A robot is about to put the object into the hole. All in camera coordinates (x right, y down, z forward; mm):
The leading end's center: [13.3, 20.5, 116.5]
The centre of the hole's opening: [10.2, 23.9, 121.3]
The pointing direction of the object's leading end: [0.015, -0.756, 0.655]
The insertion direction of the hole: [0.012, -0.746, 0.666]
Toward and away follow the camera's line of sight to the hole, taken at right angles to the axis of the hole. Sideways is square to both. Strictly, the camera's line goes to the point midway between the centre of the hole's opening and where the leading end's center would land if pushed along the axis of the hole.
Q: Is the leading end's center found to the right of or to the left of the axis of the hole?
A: right

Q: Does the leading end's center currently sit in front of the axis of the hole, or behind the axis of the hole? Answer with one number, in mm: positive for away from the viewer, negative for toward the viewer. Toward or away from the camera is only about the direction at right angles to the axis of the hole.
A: -5.5

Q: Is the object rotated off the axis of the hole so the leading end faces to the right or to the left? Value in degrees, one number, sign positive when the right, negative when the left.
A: 0

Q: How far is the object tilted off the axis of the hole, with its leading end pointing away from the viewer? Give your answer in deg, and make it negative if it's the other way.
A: -1
